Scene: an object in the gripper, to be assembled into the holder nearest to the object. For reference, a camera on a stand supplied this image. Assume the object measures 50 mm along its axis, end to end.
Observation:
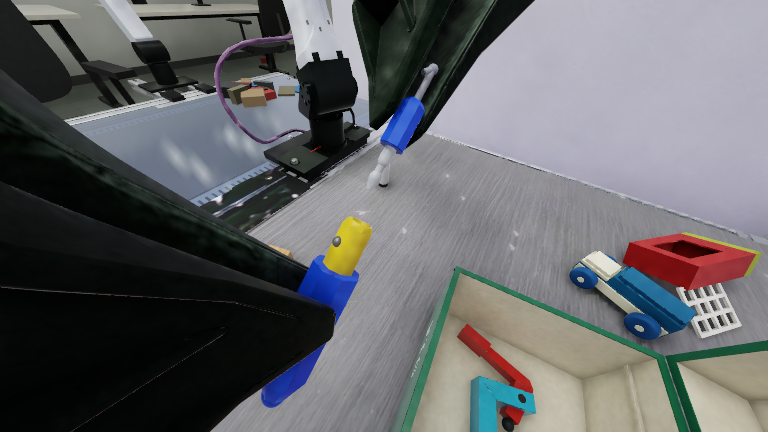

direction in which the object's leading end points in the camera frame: [-0.47, 0.88, 0.02]
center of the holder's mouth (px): [360, 222]
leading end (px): [368, 190]

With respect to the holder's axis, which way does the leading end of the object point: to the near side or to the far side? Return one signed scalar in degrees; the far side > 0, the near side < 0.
-0.3
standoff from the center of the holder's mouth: 11.4 mm
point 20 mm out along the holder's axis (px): [386, 171]

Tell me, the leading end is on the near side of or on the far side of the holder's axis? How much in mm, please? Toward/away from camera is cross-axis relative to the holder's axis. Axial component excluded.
Unclear from this view: somewhere between 1.0 mm to the near side and 14.0 mm to the far side. A closer look or another angle would help.
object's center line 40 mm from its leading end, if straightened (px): [420, 88]
